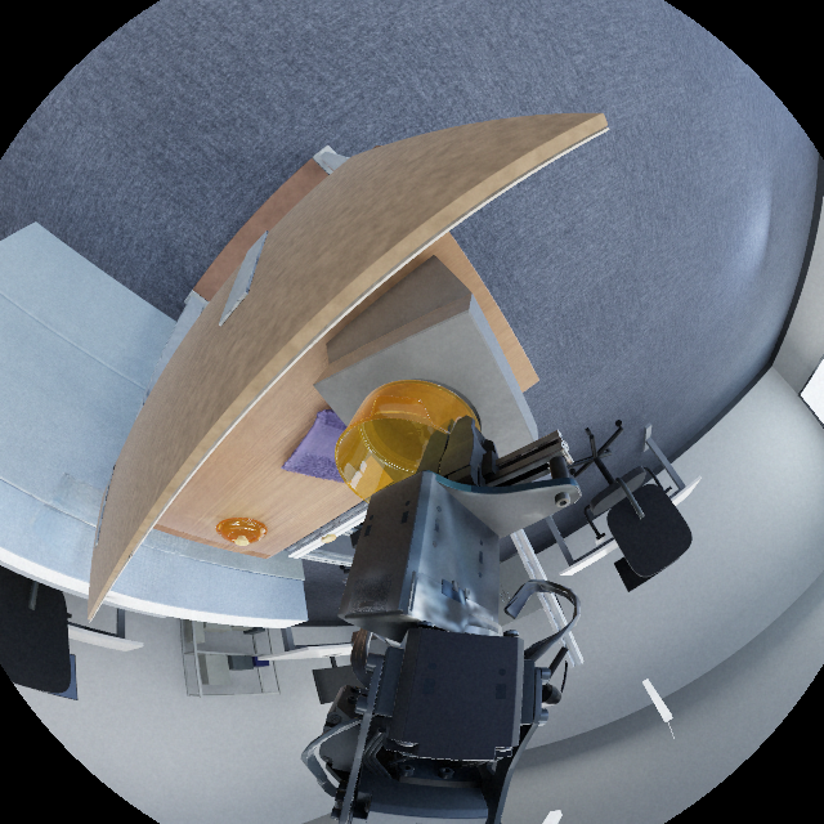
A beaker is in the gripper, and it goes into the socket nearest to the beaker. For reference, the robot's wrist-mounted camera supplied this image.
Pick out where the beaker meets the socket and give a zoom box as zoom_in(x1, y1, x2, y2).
zoom_in(330, 300, 560, 530)
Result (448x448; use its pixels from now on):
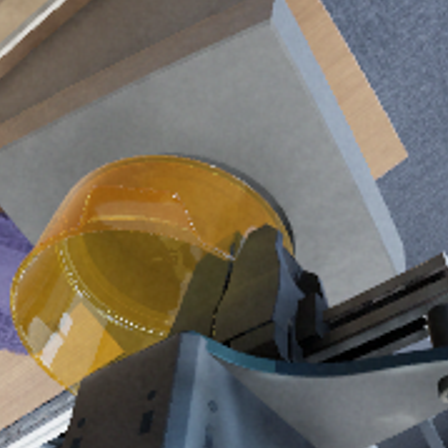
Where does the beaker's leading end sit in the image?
[172, 255]
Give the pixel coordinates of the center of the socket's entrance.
[185, 245]
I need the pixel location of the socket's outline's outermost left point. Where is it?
[82, 214]
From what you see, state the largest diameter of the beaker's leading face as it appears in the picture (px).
238
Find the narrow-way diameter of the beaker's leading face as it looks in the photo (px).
179
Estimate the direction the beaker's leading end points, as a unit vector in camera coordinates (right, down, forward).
[0.21, -0.59, 0.78]
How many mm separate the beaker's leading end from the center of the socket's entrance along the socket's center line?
26.8 mm
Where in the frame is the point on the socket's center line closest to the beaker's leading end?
[171, 294]
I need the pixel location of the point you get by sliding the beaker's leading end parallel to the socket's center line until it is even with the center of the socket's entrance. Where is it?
[187, 206]
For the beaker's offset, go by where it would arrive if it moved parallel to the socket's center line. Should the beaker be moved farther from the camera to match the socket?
Yes
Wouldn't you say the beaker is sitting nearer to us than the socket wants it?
Yes
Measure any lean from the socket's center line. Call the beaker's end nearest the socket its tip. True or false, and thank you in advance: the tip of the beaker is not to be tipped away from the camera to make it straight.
True
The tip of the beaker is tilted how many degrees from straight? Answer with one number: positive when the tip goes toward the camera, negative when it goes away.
-2°
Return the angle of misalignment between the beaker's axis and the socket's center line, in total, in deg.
2
